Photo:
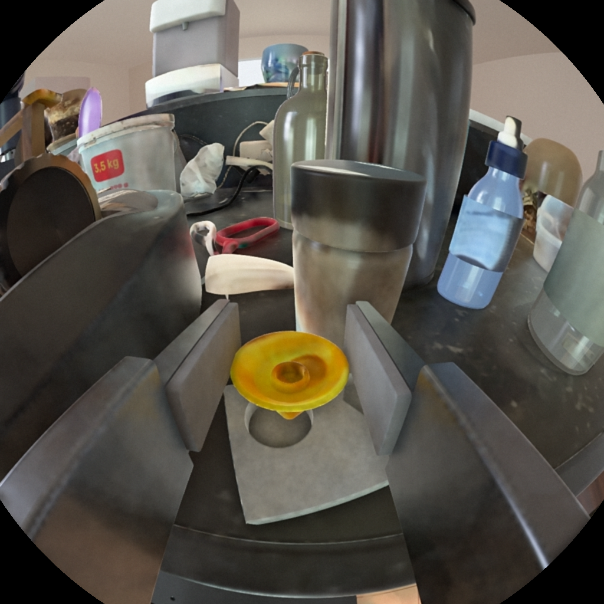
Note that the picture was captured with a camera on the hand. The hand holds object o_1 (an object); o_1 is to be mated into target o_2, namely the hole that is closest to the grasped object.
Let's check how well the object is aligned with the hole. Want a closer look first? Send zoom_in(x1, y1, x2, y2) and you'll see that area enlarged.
zoom_in(200, 320, 390, 510)
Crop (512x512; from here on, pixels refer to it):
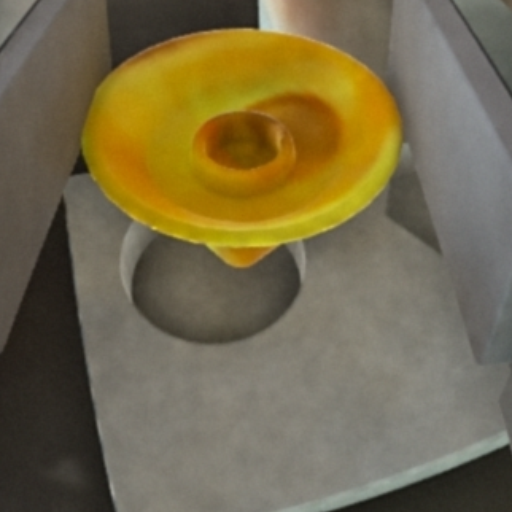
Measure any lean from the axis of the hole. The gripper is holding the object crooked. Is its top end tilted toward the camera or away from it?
away
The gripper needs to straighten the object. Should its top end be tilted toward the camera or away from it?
toward
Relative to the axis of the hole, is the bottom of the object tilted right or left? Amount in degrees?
Left, 1°
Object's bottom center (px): (243, 212)
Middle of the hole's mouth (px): (212, 258)
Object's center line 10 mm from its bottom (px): (242, 158)
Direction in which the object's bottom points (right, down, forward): [-0.02, 0.89, 0.45]
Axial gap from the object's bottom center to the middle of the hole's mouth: 9.7 mm
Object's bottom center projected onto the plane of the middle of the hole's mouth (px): (244, 244)
